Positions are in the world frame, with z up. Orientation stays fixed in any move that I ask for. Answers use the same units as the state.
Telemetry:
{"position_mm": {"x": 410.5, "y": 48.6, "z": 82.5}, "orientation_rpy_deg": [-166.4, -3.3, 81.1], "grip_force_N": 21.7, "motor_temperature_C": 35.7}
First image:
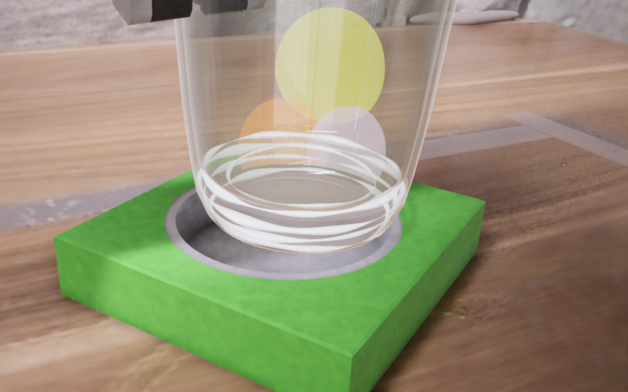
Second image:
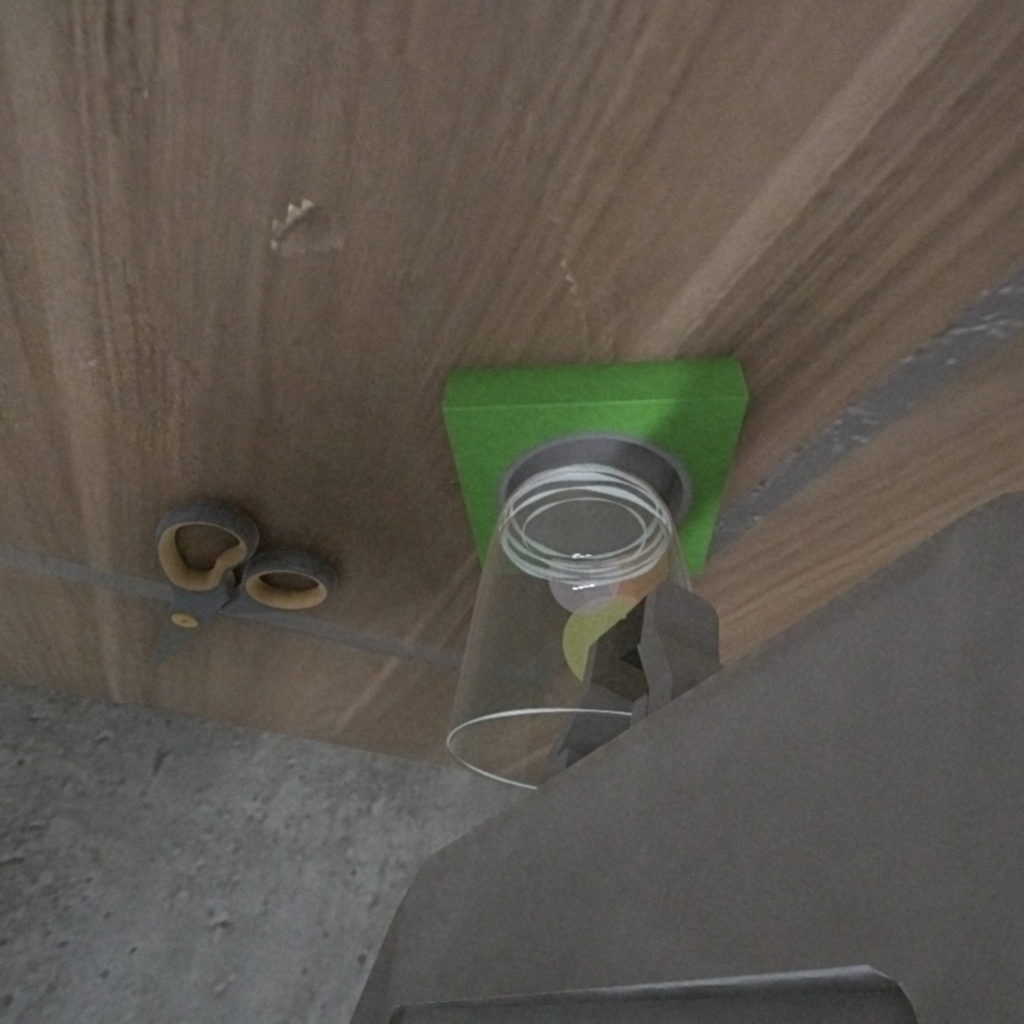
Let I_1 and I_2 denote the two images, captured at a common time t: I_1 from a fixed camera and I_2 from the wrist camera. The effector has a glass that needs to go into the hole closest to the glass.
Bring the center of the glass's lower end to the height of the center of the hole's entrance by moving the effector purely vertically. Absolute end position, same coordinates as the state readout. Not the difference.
{"x": 410.5, "y": 48.6, "z": 80.8}

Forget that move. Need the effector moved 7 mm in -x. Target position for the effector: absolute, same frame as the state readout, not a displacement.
{"x": 403.5, "y": 48.6, "z": 82.5}
